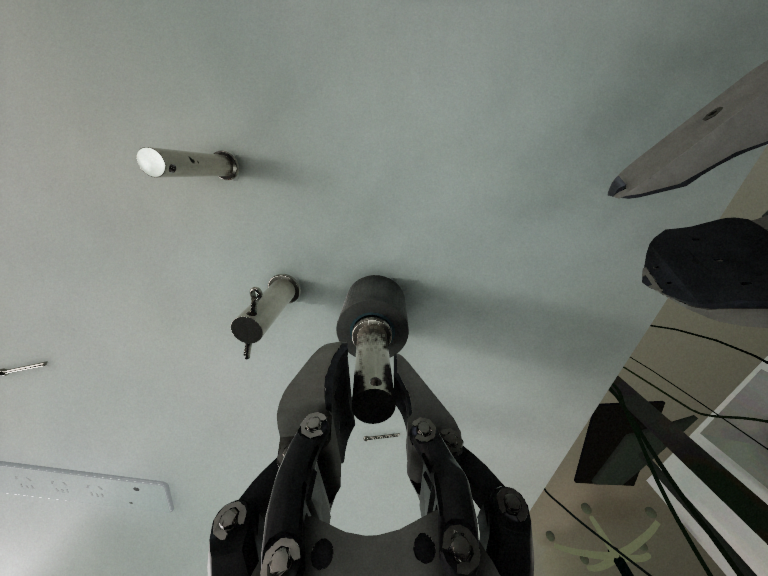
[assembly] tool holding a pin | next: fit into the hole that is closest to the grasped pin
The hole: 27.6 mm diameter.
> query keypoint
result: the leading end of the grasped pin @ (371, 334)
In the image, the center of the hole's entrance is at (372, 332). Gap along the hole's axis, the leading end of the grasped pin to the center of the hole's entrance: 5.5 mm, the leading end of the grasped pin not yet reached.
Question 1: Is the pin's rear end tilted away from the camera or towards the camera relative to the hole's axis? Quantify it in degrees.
towards, 5 degrees
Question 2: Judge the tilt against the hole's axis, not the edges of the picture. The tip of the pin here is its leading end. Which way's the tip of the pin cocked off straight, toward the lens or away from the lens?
Away
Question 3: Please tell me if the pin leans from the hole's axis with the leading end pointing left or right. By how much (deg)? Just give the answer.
left, 4 degrees
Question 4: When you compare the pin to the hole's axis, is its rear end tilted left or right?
right
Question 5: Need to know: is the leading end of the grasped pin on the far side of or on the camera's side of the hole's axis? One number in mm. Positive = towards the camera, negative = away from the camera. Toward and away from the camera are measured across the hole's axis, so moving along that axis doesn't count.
1.8
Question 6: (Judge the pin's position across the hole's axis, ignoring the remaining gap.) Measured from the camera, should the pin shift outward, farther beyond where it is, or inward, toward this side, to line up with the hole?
Outward
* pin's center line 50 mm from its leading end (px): (373, 384)
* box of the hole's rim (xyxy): [352, 314, 392, 348]
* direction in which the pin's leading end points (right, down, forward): [-0.05, -0.33, 0.94]
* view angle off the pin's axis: 29 degrees
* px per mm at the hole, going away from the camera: 1.2
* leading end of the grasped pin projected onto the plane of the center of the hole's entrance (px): (372, 330)
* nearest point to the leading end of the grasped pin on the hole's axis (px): (371, 336)
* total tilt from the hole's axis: 6 degrees
